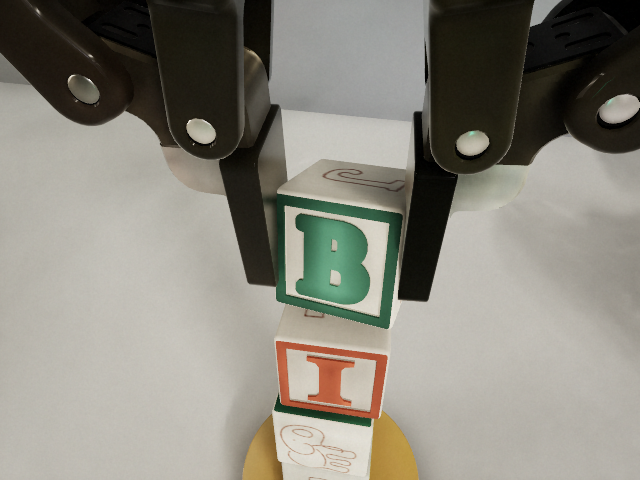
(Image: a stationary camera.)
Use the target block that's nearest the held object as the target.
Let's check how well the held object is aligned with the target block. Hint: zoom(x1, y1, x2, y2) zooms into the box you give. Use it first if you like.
zoom(200, 160, 460, 420)
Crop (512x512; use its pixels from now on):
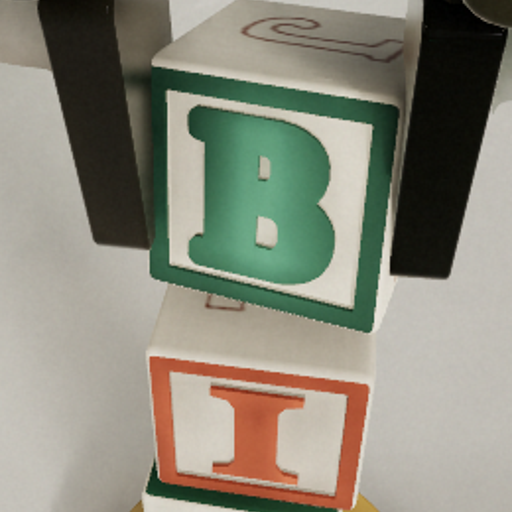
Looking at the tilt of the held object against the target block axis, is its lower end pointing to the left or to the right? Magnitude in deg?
left, 1°
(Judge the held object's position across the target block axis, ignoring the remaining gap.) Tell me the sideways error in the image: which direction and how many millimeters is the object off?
Right, 2.6 mm
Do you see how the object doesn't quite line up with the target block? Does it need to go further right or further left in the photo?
It needs to go further left.
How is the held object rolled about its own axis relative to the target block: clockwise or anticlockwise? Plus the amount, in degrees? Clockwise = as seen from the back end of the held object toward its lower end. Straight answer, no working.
clockwise, 12°
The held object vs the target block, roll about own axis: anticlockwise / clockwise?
clockwise
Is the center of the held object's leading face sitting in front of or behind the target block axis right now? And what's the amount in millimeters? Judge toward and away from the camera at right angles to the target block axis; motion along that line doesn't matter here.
behind, 0.3 mm
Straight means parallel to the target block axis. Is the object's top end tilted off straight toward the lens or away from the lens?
Away from the lens, 10 degrees.
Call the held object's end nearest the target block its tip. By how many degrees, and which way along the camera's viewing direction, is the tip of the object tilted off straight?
10° toward the camera
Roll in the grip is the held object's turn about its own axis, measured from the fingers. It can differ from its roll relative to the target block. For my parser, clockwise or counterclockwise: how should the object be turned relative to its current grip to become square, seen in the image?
counterclockwise
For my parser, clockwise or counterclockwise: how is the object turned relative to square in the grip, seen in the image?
clockwise
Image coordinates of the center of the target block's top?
(272, 284)
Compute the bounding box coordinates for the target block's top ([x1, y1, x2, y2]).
[142, 205, 381, 383]
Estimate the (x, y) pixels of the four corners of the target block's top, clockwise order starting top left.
(190, 205), (381, 226), (376, 383), (142, 353)
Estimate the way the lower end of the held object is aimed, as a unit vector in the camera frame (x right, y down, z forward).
[-0.02, 0.90, 0.44]
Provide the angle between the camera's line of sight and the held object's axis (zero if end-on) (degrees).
58°
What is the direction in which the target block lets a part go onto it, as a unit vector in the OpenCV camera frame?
[0.00, 0.81, 0.59]
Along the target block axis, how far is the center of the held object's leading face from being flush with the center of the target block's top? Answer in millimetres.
6.8 mm
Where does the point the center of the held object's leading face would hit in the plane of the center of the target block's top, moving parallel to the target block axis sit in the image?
(291, 283)
